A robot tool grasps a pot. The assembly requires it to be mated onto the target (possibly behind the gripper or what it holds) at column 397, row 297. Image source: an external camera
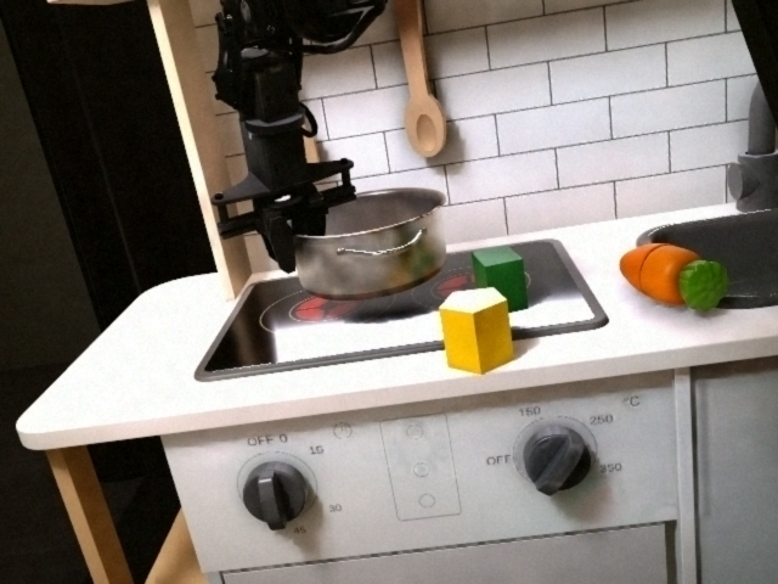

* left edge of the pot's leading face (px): [310, 288]
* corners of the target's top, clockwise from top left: [255, 282], [550, 239], [597, 318], [201, 373]
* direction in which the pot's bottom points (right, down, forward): [0.17, 0.92, 0.34]
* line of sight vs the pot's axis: 71°
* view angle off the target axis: 70°
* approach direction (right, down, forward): [0.16, 0.93, 0.34]
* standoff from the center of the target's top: 22.1 mm
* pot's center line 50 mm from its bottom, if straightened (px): [363, 212]
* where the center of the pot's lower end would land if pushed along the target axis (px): [380, 304]

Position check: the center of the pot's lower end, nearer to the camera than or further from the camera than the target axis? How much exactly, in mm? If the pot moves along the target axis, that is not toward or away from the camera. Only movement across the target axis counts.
Unclear from this view: somewhere between 15.0 mm nearer and 4.0 mm nearer. A closer look or another angle would help.

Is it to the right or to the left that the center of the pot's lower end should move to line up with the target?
right

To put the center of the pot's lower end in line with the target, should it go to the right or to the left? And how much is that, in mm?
right, 14.2 mm
